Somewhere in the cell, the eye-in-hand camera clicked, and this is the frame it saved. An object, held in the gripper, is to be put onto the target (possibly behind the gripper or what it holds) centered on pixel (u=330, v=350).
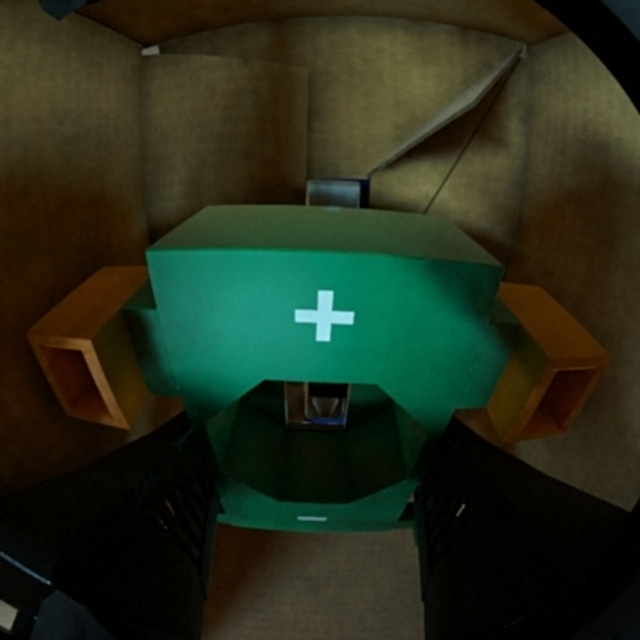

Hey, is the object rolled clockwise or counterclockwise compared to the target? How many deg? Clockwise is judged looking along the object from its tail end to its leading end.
Clockwise, 1°
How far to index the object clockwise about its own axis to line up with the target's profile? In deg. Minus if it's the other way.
-1
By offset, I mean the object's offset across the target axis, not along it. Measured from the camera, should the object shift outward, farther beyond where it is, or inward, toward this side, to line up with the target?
Inward
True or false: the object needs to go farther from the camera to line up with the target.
False
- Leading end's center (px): [318, 371]
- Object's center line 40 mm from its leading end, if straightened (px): [316, 479]
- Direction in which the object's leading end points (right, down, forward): [0.01, -0.53, 0.85]
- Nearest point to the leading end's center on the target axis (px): [330, 363]
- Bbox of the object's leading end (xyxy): [207, 205, 444, 462]
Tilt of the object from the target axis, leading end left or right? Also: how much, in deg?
Right, 1°
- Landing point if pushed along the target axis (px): [318, 358]
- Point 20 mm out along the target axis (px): [331, 389]
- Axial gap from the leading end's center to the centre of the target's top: 7.4 mm
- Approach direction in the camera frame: [0.00, -0.46, 0.89]
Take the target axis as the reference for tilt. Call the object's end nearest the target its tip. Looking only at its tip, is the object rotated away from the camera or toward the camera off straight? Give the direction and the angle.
Toward the camera, 4°
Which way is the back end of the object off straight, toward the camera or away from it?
Away from the camera, by 4°.
